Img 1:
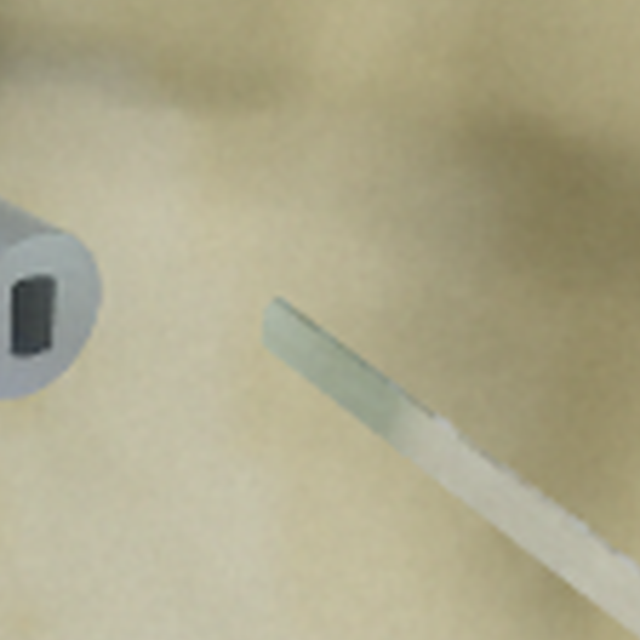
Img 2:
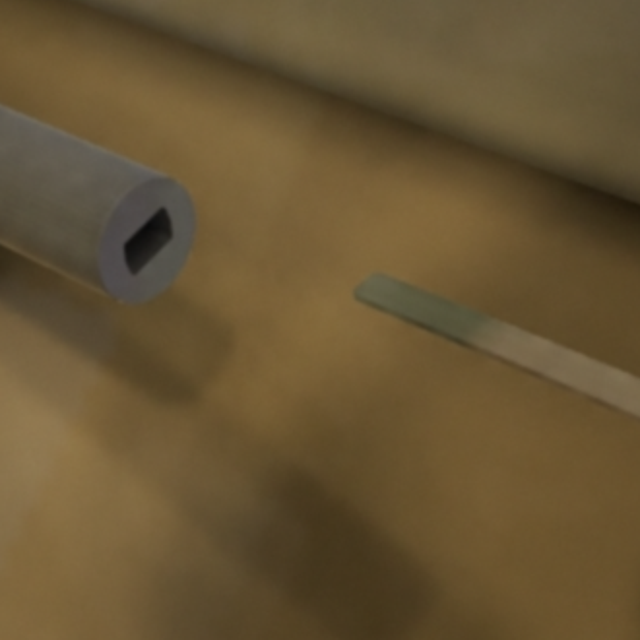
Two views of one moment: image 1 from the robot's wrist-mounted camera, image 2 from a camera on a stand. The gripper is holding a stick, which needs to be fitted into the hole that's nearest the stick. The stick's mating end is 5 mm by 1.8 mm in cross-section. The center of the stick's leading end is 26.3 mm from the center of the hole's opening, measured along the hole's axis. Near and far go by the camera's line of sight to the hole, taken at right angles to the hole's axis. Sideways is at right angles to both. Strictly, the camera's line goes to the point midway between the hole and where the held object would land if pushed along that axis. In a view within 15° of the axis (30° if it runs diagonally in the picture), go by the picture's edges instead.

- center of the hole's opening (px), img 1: [32, 316]
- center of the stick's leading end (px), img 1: [269, 319]
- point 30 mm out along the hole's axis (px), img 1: [257, 444]
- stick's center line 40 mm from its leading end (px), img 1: [583, 557]
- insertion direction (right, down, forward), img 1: [-0.74, -0.32, 0.59]
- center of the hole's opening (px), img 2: [148, 241]
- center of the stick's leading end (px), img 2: [364, 285]
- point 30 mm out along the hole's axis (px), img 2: [332, 325]
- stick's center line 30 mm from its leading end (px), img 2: [557, 373]
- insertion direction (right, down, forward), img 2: [-0.74, -0.36, 0.57]
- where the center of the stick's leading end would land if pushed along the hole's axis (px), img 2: [206, 215]
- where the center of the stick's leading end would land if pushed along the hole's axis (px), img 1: [70, 214]
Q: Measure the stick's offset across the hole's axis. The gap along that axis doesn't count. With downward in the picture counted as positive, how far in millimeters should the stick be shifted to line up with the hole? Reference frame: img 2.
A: +5.8 mm
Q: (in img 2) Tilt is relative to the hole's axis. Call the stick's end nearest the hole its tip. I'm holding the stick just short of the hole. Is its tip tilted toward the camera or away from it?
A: Away from the camera.
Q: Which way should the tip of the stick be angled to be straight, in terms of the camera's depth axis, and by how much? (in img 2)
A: Toward the camera, 7.3°
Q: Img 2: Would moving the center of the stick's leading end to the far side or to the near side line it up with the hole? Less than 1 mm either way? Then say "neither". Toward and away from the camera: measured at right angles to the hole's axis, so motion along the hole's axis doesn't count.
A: near side
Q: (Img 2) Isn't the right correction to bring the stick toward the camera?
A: Yes
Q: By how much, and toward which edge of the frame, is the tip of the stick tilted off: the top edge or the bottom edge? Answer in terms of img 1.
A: 7.1° toward the top edge
